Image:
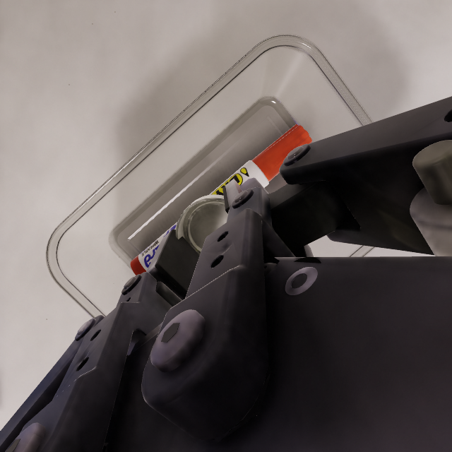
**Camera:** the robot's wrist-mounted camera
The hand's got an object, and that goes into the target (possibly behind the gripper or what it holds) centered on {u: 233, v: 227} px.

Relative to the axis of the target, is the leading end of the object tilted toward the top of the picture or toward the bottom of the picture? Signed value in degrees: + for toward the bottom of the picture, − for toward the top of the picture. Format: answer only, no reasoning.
-7
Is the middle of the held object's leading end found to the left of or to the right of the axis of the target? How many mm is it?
left, 8.8 mm
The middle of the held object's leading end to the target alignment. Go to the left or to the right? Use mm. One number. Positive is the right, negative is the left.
8.8
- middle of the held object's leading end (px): [215, 228]
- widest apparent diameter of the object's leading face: 69 px
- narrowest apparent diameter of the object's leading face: 66 px
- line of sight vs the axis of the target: 10°
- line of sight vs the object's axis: 17°
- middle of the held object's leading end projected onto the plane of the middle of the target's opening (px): [215, 226]
